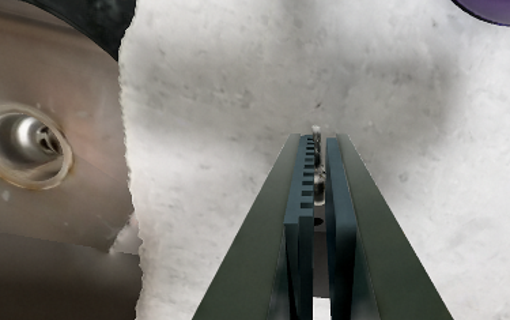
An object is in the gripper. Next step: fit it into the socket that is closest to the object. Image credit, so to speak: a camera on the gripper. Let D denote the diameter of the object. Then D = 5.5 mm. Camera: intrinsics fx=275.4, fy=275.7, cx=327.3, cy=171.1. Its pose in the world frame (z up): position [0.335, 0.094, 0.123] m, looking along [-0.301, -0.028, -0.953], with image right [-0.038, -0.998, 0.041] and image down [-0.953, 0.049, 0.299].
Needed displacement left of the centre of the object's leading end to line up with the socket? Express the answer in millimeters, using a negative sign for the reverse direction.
2
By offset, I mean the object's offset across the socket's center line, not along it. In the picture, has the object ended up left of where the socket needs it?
No
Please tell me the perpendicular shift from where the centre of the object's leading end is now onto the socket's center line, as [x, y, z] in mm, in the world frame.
[0.0, 1.8, -6.9]
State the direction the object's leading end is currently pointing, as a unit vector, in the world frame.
[-0.94, 0.02, -0.34]
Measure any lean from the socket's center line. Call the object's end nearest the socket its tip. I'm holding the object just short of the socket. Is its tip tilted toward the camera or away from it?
Away from the camera.
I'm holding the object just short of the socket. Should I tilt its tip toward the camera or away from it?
Toward the camera.
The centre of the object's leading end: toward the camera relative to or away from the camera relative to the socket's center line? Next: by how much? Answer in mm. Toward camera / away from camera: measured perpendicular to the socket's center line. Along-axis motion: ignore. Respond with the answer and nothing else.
toward, 7 mm
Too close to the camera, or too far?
Too close.
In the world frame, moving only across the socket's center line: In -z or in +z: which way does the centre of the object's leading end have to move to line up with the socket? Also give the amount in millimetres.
-z, 7 mm
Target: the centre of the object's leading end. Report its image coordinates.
[318, 201]
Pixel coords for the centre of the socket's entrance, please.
[314, 221]
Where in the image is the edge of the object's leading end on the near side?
[318, 207]
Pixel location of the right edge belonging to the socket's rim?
[323, 221]
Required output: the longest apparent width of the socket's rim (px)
18 px
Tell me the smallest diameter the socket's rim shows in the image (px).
9 px
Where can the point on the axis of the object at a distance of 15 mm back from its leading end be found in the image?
[317, 162]
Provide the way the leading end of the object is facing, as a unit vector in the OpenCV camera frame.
[0.00, 0.79, 0.61]
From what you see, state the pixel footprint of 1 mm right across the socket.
2.8
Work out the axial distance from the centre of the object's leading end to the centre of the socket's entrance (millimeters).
11 mm
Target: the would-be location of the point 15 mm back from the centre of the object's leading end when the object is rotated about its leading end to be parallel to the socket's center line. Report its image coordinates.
[315, 155]
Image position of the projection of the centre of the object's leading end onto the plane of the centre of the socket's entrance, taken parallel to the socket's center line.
[319, 231]
